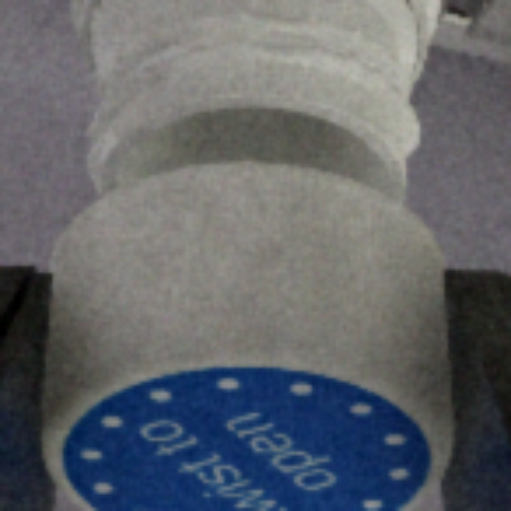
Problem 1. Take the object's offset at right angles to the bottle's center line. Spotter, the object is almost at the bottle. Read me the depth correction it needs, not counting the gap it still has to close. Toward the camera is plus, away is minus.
-2.0 mm
